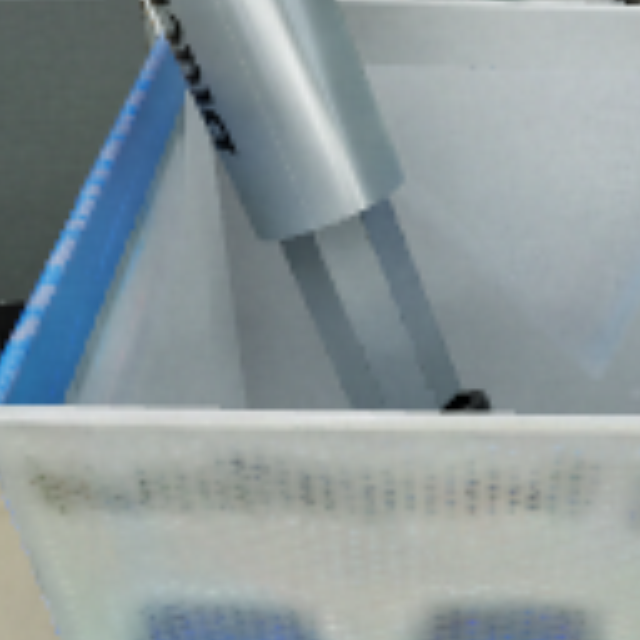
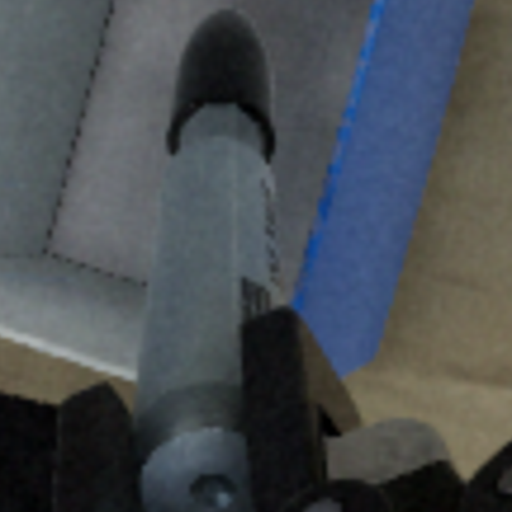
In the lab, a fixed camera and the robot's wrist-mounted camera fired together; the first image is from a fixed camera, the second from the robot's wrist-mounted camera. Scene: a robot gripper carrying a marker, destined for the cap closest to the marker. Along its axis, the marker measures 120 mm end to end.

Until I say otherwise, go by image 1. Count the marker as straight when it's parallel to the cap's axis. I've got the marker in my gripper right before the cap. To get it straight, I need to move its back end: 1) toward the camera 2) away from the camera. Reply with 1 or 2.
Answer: 2

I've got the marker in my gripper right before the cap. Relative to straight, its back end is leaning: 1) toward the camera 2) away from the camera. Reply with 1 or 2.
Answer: 1

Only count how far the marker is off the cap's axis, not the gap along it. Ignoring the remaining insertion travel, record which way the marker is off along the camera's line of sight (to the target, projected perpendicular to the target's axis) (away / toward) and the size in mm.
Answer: Toward, 3 mm

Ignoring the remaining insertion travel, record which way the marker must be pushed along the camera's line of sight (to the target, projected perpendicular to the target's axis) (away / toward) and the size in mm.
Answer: Away, 3 mm
